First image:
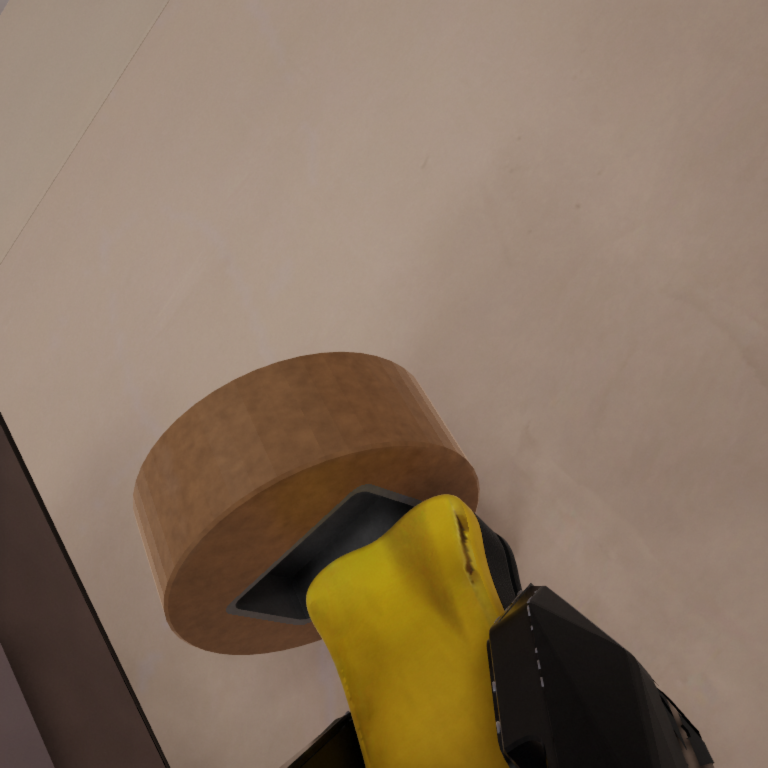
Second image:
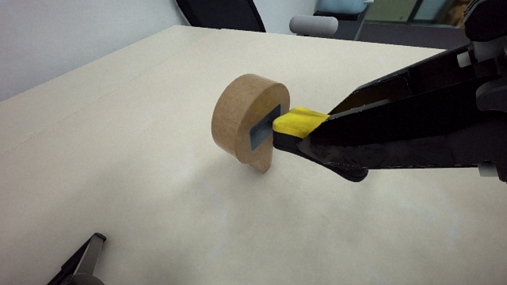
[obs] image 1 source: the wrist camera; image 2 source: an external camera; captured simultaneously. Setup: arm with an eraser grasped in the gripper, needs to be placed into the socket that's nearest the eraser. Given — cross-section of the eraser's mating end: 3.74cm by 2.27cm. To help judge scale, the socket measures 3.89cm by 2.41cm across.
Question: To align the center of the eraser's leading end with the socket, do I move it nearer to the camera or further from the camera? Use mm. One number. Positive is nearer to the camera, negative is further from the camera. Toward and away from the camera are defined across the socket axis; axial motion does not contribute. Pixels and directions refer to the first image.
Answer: -3
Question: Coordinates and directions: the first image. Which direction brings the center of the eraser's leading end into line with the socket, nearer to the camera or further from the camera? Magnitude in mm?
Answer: Further, 3 mm
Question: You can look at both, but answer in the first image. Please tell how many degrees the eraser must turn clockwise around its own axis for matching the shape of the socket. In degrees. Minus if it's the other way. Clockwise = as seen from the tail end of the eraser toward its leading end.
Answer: -11
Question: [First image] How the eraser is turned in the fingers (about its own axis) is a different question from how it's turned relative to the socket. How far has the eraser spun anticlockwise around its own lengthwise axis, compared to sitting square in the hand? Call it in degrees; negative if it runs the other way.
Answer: -3
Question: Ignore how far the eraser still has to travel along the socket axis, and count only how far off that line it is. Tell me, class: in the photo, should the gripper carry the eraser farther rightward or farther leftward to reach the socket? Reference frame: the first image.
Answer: It should carry it farther leftward.
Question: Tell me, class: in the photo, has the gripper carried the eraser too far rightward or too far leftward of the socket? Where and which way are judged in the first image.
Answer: It has carried it too far rightward.
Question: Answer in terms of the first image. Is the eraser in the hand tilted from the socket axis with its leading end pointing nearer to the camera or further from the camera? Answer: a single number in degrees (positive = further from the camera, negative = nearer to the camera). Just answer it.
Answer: 9
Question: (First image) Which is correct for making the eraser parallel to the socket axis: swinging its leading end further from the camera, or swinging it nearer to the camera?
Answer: Nearer
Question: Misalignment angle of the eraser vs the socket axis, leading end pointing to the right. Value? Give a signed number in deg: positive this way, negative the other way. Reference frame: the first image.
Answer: 5
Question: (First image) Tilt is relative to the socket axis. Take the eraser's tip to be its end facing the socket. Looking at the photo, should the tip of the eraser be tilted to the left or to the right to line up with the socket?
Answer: To the left.
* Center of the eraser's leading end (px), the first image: (400,553)
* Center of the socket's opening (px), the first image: (332,559)
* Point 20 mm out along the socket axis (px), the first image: (371,643)
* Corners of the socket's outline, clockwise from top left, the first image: (228,608), (360,487), (431,512), (307,620)
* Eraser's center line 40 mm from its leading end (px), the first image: (472,736)
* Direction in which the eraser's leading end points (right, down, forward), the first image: [-0.29, -0.62, 0.73]
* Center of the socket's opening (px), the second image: (266,127)
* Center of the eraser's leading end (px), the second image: (282,125)
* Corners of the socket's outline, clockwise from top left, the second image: (248,130), (281,102), (279,124), (251,151)
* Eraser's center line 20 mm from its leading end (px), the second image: (304,132)
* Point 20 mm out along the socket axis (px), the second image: (287,138)
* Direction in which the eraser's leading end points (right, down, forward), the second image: [-0.72, -0.33, 0.61]
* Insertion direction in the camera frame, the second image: [-0.76, -0.46, 0.47]
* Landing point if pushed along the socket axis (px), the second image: (275,121)
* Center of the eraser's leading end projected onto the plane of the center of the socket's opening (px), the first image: (385,524)
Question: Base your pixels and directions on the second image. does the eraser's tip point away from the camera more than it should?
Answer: yes
